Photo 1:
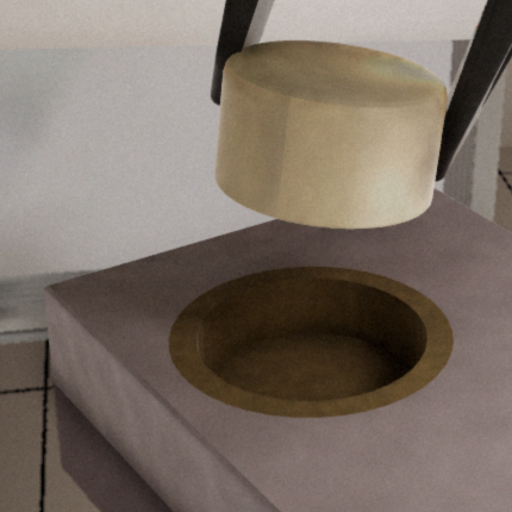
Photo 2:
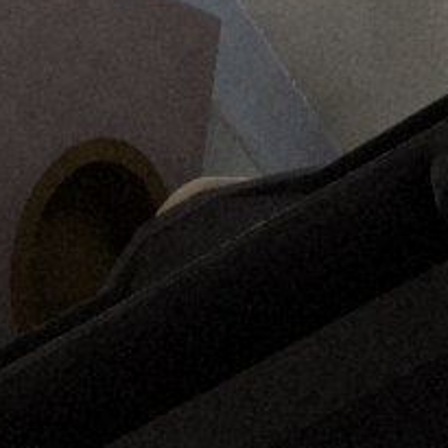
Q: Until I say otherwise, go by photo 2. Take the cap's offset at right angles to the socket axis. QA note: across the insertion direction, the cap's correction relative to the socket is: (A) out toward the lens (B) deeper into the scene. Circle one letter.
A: B
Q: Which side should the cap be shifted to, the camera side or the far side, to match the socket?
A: The far side, 1.9 mm.
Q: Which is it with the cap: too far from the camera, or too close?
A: Too close to the camera, 1.9 mm.
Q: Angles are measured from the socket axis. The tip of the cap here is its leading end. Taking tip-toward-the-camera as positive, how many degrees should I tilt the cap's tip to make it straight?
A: 7.3 degrees
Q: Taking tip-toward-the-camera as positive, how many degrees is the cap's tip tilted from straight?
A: -7.3 degrees
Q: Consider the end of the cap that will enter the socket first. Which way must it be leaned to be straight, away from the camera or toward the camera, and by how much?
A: Toward the camera, 7.3°
